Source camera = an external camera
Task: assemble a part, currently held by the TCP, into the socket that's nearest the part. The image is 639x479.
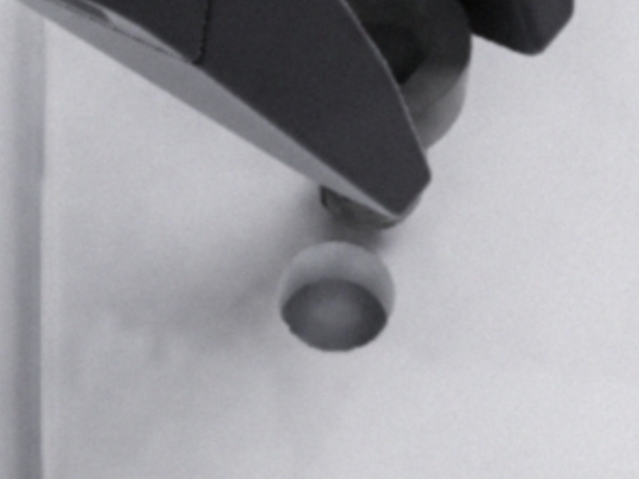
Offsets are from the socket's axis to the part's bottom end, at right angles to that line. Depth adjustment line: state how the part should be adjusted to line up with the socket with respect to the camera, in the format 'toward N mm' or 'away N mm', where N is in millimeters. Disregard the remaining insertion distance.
toward 9 mm

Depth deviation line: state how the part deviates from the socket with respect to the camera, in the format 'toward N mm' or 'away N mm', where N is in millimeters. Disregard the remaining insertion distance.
away 9 mm

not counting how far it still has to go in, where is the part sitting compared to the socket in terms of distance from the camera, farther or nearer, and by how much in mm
farther, 9 mm

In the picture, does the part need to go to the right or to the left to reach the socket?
It needs to go to the left.

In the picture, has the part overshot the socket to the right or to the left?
It has overshot to the right.

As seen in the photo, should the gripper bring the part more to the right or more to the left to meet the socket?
It should bring it more to the left.

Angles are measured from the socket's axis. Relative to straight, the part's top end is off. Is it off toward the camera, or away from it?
away

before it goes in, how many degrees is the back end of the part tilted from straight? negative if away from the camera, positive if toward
-2°

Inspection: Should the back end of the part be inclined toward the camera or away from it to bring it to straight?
The back end should be inclined 2° toward the camera.
